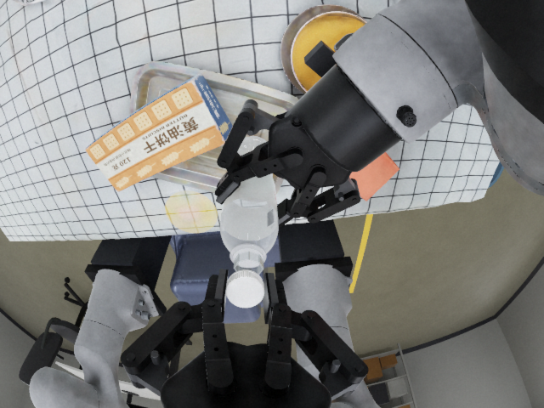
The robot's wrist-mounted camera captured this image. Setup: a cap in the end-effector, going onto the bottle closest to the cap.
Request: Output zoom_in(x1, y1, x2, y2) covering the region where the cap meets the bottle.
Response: zoom_in(210, 210, 310, 310)
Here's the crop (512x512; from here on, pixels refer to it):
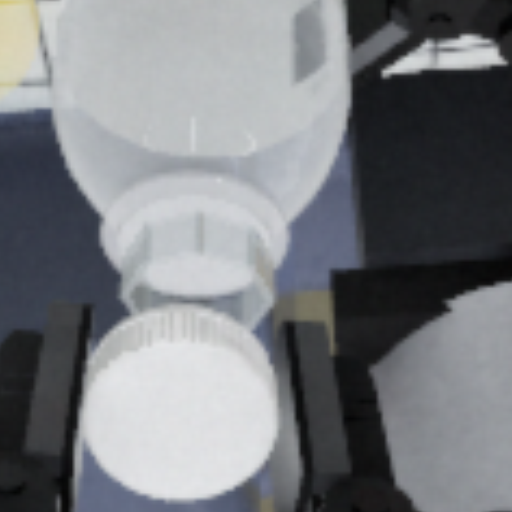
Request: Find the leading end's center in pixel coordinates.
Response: (180, 384)
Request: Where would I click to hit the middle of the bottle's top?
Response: (198, 298)
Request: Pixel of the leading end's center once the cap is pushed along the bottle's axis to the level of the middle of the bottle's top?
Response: (182, 324)
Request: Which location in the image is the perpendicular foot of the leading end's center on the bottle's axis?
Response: (196, 359)
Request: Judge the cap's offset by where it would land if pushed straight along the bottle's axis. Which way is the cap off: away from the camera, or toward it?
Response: away
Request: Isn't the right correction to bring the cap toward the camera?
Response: Yes
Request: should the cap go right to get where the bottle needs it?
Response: yes
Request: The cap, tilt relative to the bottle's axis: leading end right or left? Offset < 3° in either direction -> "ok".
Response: ok
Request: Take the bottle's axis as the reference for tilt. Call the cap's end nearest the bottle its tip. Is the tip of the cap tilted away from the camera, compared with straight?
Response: Yes
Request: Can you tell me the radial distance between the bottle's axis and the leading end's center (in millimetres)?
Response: 7.5 mm
